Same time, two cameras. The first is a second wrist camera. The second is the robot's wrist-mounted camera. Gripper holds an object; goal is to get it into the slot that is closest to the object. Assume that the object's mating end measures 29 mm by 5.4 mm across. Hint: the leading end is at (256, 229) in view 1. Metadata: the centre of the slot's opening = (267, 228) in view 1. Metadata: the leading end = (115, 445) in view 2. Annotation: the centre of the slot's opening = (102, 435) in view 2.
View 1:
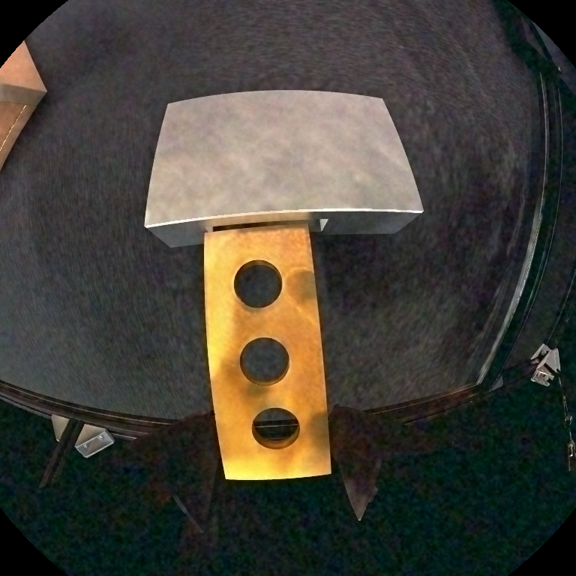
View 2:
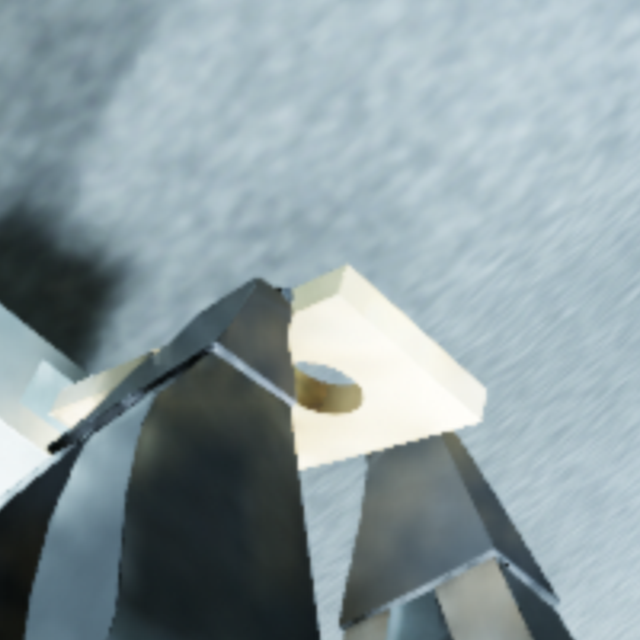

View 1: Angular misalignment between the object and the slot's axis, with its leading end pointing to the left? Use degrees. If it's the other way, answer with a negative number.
0
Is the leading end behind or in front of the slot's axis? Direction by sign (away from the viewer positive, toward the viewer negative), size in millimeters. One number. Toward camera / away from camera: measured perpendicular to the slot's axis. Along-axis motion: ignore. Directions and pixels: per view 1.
-0.3
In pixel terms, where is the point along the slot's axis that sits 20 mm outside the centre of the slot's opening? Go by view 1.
(272, 299)
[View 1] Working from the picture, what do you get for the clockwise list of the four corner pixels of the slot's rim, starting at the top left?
(205, 227), (328, 218), (321, 231), (212, 239)
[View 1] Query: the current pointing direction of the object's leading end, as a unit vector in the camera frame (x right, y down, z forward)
[-0.08, -0.99, 0.14]
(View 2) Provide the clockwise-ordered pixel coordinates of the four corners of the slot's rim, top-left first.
(43, 359), (180, 463), (161, 506), (19, 402)
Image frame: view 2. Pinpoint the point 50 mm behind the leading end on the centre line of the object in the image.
(309, 384)
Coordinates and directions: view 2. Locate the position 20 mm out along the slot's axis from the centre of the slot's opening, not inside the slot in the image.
(169, 413)
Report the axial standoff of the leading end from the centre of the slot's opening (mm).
0.3 mm
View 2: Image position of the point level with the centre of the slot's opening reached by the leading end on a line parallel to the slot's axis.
(114, 446)
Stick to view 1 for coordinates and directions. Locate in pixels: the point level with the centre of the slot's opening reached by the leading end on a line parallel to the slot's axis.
(256, 228)
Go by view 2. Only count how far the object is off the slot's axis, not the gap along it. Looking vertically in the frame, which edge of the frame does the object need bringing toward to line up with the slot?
The top edge
